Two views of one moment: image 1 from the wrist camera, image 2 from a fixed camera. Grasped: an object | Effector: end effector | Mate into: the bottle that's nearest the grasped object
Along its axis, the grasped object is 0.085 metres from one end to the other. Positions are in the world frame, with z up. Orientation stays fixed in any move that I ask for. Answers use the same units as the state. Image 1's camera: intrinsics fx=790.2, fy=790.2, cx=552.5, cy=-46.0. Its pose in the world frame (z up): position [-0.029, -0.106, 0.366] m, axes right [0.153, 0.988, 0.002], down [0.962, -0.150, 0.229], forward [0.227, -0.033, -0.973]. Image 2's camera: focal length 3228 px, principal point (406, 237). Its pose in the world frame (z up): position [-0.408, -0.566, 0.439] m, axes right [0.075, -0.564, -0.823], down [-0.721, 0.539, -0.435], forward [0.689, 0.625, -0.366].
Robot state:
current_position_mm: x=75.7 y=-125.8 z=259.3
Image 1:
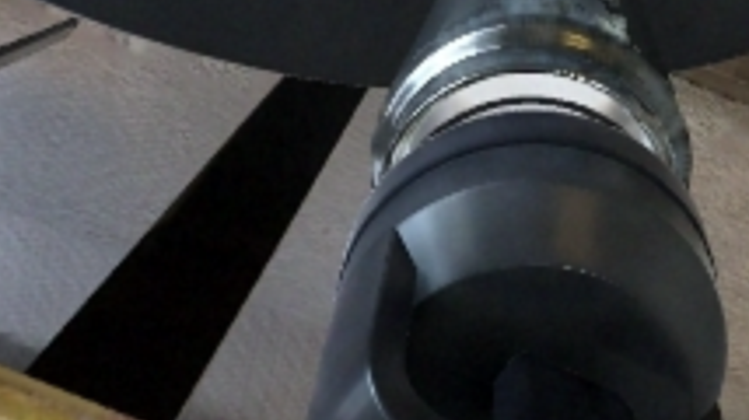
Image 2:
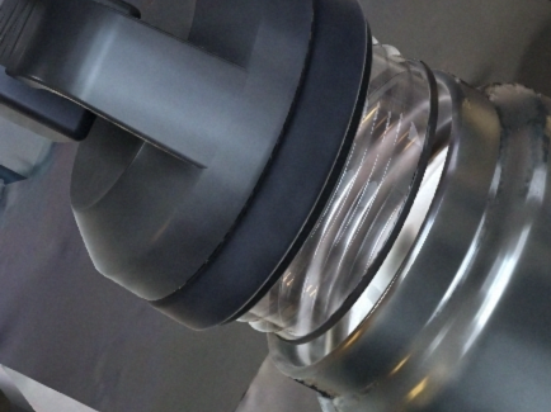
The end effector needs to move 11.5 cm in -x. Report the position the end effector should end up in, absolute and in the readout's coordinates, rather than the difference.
x=-39.3 y=-125.8 z=259.3
